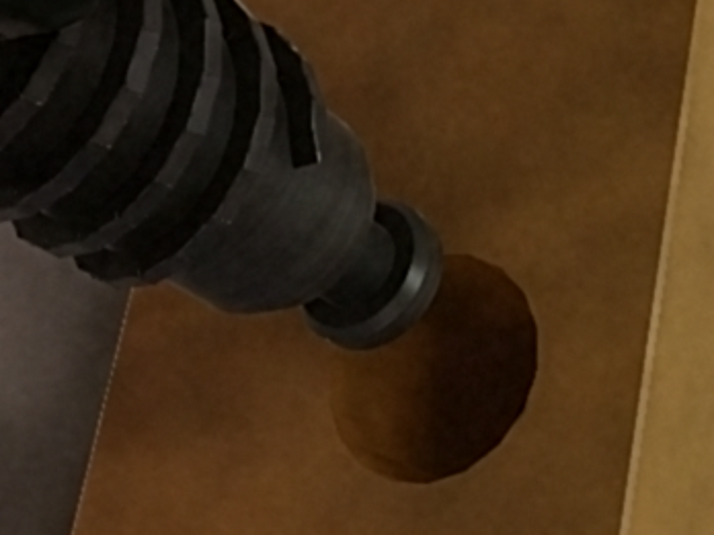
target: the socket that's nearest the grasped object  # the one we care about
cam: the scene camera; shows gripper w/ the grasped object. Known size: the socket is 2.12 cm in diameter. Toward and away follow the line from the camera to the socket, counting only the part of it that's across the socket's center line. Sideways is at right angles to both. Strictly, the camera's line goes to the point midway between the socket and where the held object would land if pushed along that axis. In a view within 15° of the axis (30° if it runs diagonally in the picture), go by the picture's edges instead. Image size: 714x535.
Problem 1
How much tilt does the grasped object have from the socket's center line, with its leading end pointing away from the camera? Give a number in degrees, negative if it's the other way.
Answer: -6
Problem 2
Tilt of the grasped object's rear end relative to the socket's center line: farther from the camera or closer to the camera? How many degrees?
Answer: 6° farther
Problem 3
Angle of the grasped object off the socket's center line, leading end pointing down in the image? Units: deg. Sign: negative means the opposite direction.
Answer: 3
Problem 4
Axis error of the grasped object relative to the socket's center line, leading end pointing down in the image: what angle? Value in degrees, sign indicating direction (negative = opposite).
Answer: 3
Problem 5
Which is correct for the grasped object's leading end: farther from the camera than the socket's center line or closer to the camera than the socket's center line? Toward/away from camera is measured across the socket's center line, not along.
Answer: Closer
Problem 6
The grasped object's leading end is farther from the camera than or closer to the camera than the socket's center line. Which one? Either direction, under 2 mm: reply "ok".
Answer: Closer
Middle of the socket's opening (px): (431, 366)
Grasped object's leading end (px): (383, 282)
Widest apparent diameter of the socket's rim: 239 px
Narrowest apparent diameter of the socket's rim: 195 px
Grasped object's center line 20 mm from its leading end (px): (205, 165)
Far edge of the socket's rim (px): (346, 321)
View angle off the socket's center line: 36°
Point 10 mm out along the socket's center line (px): (366, 334)
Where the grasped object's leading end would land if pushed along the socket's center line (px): (493, 342)
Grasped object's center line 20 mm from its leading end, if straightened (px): (215, 190)
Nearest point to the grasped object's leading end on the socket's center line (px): (315, 309)
